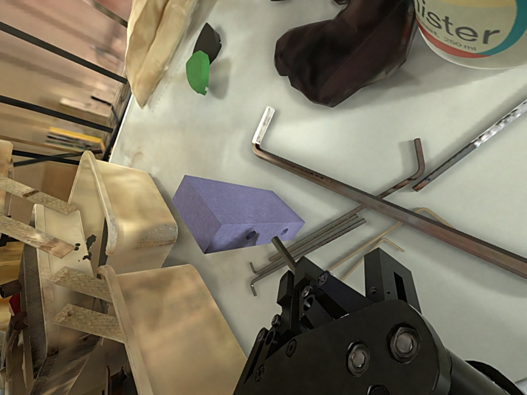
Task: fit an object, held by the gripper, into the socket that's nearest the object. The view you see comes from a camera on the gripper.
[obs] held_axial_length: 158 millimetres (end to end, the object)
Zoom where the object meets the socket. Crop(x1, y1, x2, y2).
crop(230, 180, 330, 280)
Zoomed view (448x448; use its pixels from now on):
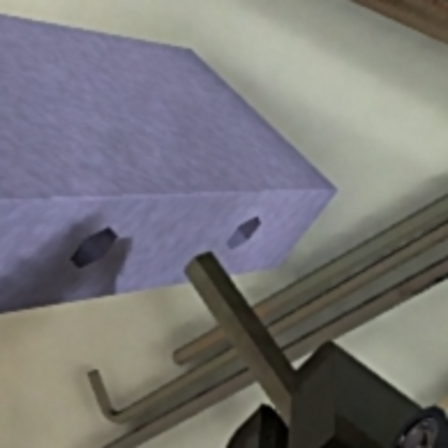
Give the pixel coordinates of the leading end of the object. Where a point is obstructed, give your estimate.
[198, 262]
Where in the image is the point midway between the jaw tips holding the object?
[337, 428]
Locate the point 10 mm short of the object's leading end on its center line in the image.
[240, 323]
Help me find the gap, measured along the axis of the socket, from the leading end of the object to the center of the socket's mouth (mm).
13.5 mm
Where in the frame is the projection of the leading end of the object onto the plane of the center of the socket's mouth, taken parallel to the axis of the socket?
[136, 192]
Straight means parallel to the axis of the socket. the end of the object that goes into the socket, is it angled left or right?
right
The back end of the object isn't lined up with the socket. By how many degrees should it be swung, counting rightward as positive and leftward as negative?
+6°
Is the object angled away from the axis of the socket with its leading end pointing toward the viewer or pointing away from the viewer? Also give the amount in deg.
away, 4°
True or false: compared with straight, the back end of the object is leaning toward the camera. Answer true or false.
true
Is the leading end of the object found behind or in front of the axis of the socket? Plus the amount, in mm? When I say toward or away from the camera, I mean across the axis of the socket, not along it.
in front, 4.4 mm
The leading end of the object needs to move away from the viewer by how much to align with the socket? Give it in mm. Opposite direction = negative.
4.4
